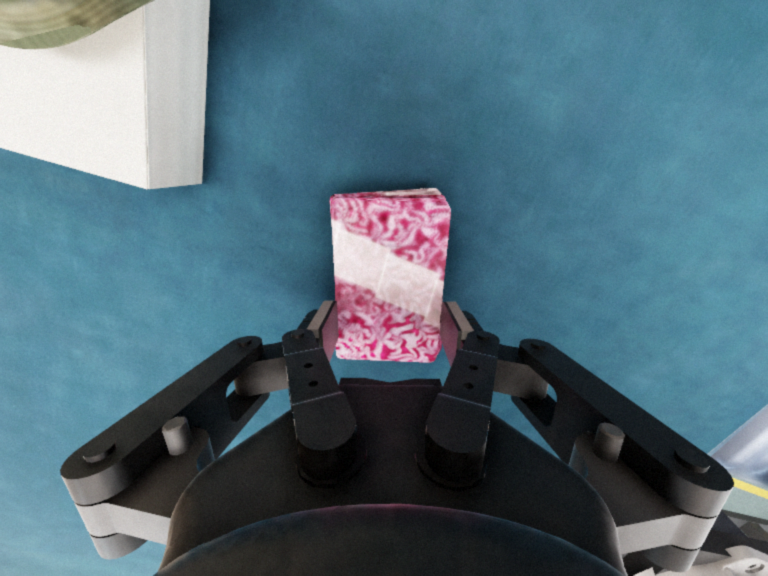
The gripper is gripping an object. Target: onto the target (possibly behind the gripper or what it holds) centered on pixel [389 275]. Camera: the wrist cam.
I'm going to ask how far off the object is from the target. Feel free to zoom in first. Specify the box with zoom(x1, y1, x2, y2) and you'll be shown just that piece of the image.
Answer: zoom(260, 90, 580, 410)
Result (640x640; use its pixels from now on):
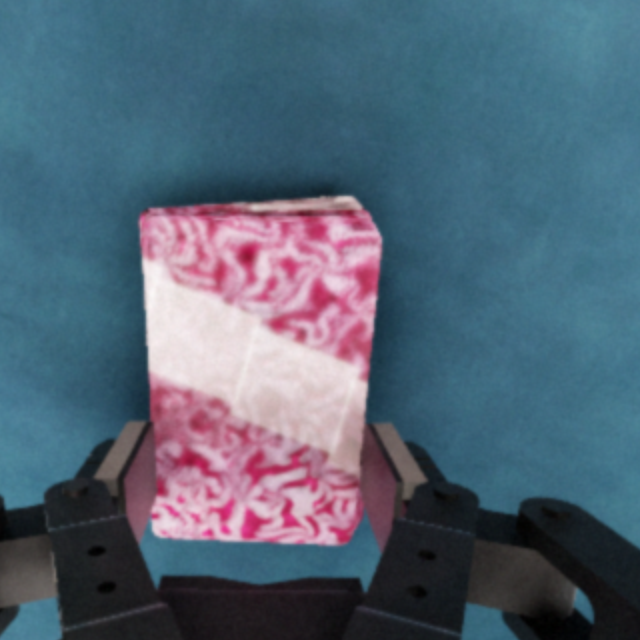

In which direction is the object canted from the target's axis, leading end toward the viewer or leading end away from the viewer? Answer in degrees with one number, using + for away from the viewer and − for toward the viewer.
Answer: 7

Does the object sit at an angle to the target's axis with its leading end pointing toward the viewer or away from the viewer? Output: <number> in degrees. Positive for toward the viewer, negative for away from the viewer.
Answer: -7

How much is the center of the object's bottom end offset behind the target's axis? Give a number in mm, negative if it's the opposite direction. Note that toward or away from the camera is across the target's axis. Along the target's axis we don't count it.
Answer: 0.4
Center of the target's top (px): [259, 370]
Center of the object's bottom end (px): [259, 382]
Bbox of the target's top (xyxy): [140, 205, 370, 502]
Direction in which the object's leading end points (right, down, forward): [0.02, -0.29, 0.96]
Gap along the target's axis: 7.8 mm
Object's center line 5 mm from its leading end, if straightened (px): [259, 389]
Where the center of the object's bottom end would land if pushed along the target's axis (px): [258, 372]
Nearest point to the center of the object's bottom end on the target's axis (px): [260, 381]
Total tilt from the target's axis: 7 degrees
